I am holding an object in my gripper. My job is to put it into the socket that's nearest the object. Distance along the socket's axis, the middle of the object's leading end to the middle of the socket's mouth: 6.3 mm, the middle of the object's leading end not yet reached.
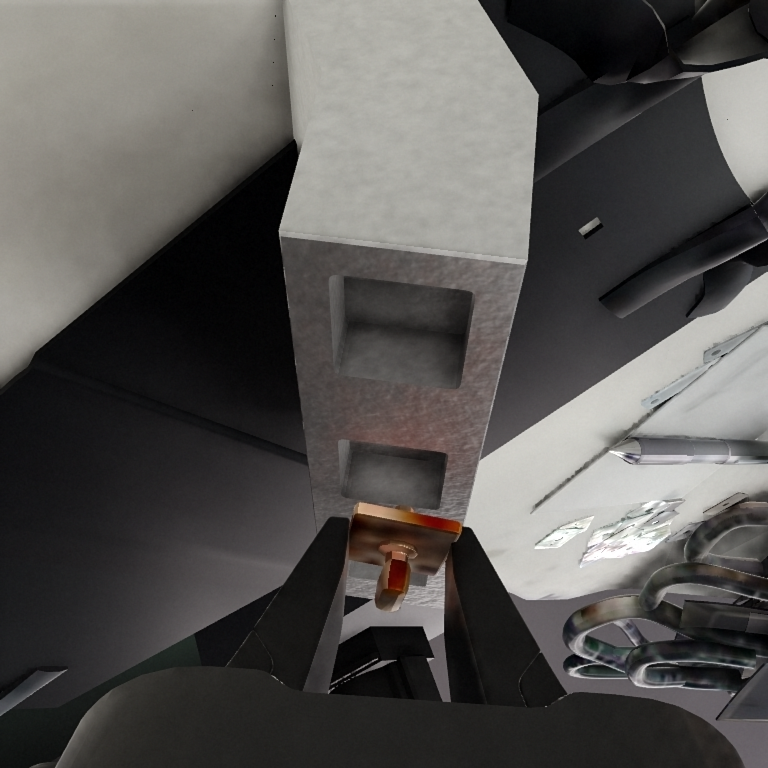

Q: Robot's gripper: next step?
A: Turn the object 7° counterclockwise, as seen from its tail end. Shift the object 3.4 mm left and 0.6 mm to the near side. Then slide it straight in.
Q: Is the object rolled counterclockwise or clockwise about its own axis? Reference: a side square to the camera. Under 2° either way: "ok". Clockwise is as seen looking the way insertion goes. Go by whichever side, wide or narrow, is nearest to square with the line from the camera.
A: clockwise
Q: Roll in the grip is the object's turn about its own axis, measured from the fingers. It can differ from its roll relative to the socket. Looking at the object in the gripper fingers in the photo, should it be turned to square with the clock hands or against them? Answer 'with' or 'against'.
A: against
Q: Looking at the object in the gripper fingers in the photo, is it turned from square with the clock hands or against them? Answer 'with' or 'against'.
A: with
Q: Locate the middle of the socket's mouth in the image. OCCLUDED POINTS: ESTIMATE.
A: x=391, y=476
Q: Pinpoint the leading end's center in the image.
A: x=404, y=509
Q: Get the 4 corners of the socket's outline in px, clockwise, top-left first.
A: x=337, y=438, x=448, y=453, x=439, y=510, x=341, y=497
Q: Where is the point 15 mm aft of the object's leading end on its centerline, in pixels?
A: x=392, y=582
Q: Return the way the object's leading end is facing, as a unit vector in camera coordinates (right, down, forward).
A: [0.15, -0.84, 0.53]
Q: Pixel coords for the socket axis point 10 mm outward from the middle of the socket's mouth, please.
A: x=384, y=522
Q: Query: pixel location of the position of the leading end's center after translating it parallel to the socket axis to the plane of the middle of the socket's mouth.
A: x=408, y=480
